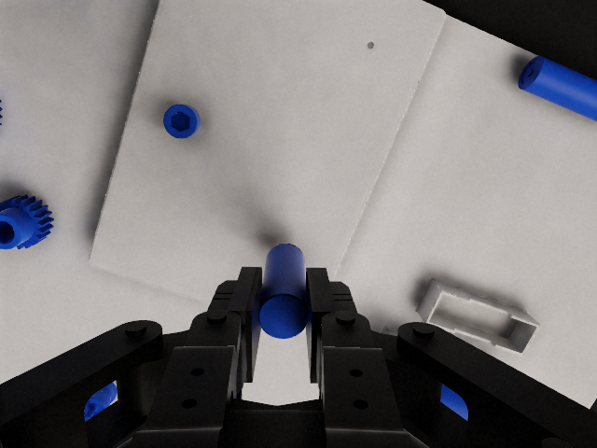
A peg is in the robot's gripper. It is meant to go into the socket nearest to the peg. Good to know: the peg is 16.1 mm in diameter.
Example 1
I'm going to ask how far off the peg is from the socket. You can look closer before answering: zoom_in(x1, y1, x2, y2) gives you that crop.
zoom_in(210, 200, 350, 340)
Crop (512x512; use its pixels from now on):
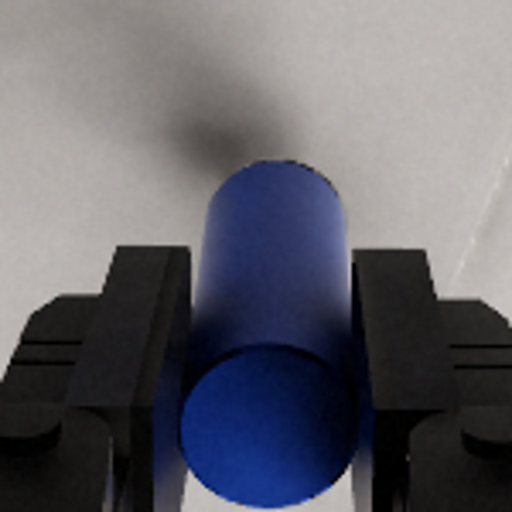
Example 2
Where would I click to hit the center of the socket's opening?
(277, 225)
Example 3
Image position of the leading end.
(275, 225)
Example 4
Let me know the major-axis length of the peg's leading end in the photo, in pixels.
140
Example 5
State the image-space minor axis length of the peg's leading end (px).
130
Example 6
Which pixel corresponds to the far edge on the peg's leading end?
(278, 290)
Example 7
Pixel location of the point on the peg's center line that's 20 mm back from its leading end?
(272, 295)
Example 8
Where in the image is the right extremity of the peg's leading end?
(344, 222)
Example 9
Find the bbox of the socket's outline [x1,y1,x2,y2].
[208, 160, 345, 288]
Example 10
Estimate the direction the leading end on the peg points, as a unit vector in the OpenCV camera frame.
[-0.02, -0.28, 0.96]
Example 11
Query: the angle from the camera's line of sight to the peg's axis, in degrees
21
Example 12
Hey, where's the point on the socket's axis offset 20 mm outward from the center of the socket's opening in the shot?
(280, 290)
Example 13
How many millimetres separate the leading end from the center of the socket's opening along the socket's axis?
10.4 mm
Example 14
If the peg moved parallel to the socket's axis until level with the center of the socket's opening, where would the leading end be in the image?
(273, 194)
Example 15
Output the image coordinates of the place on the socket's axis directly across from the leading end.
(279, 257)
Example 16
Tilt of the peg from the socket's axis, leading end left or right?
Right
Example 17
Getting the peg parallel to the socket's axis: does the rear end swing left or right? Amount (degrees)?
2° right
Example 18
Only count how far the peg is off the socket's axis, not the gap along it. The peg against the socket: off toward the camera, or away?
toward the camera
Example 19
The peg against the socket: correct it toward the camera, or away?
away
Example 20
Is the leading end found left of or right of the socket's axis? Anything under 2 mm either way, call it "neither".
neither
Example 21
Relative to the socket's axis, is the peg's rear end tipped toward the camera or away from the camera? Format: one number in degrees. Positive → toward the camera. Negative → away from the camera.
0
